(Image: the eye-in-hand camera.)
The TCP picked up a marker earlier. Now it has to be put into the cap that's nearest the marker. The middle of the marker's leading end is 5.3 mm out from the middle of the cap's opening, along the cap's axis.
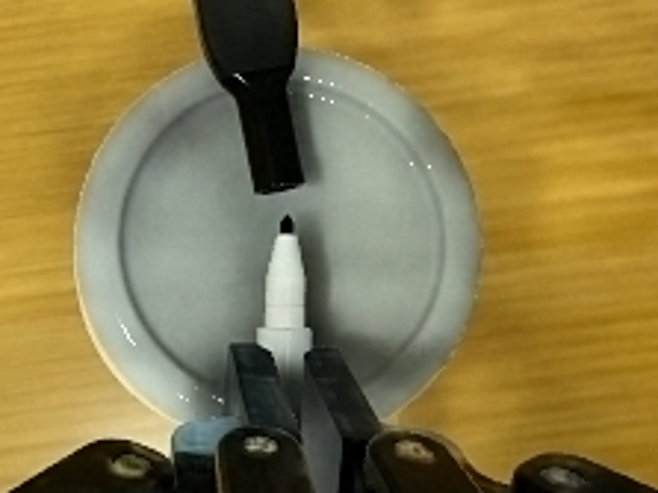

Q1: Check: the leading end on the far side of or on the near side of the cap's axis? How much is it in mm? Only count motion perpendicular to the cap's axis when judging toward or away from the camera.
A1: Can't tell exactly from this view: somewhere between 16.0 mm to the near side and 2.0 mm to the far side. A closer look or another angle would help.
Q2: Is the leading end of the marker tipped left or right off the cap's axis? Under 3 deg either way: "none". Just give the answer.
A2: Right
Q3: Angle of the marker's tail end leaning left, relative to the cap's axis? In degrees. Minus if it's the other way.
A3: 12.4
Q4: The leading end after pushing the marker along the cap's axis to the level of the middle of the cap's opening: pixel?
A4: [281, 185]
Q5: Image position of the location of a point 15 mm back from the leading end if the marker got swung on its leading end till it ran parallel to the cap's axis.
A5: [303, 293]
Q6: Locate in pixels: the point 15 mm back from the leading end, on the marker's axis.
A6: [285, 294]
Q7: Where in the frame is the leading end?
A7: [287, 213]
